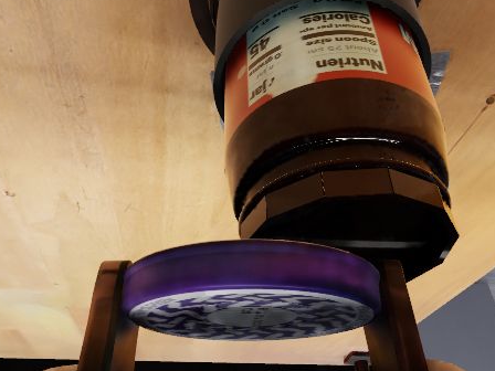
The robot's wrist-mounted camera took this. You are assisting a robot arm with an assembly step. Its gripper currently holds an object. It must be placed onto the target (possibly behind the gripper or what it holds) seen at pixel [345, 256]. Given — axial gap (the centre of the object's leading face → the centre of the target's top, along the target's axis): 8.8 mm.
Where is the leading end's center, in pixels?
[251, 284]
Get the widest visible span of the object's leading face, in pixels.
257 px
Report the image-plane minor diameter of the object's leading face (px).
74 px
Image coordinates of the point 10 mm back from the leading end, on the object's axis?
[251, 322]
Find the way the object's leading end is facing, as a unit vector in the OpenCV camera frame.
[0.00, -0.90, 0.43]
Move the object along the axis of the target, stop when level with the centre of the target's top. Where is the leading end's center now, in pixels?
[251, 256]
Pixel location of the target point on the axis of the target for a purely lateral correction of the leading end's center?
[349, 284]
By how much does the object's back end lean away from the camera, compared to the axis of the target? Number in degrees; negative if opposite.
8
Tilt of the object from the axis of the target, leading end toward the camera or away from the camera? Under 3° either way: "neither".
Toward
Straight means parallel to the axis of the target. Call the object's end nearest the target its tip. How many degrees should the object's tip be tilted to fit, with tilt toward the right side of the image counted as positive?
-2°
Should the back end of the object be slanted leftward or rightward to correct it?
It should be slanted rightward.
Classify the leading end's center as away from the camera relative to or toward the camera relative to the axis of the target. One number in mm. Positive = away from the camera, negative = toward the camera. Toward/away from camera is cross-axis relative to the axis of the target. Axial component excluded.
-4.2
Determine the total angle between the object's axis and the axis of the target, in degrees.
8°
